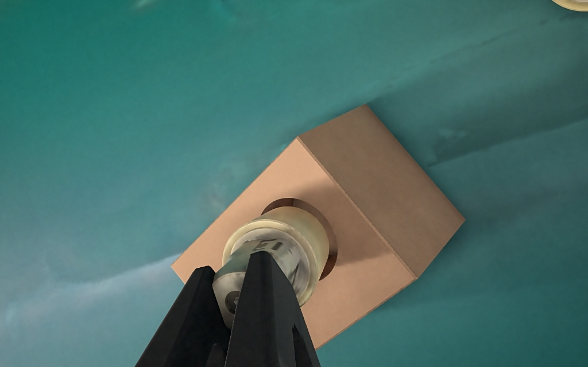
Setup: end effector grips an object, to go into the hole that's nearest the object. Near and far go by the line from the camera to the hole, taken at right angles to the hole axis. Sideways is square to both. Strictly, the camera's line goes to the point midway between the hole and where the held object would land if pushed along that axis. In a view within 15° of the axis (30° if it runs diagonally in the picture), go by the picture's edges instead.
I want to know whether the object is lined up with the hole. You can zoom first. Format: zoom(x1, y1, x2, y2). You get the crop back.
zoom(190, 120, 390, 320)
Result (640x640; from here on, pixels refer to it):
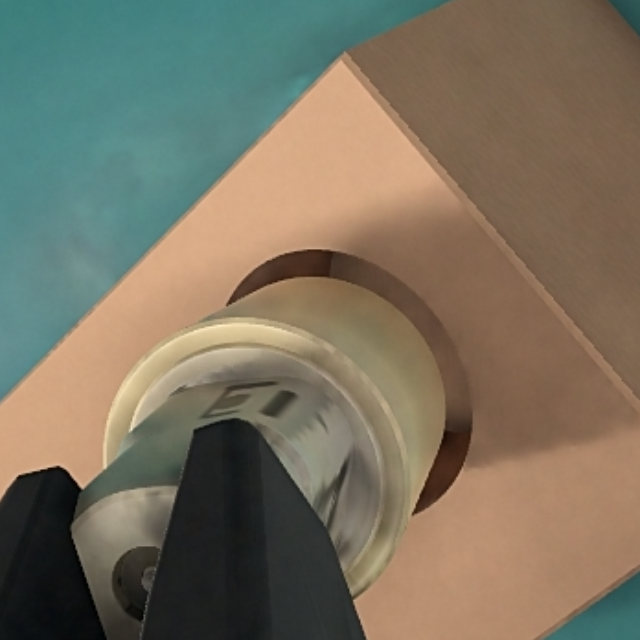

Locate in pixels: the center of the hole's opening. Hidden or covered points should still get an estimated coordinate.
(340, 388)

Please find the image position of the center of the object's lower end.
(322, 398)

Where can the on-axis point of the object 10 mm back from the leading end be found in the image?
(289, 435)

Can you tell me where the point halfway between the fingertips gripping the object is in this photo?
(171, 498)

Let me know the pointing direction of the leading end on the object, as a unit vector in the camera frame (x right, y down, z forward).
[0.24, -0.18, 0.95]

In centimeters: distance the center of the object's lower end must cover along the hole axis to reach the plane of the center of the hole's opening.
0.54 cm

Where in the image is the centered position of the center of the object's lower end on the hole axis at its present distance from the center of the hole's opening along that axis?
(307, 413)

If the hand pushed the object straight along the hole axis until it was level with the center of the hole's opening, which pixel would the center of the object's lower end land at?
(355, 374)

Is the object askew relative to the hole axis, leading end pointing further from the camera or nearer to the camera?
Further

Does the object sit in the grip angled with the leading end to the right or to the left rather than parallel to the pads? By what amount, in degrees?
Right, 3.4°

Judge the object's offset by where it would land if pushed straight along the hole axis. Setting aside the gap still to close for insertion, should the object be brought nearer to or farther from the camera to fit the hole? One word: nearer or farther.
farther

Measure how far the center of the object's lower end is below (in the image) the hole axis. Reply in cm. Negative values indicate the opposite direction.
-0.02
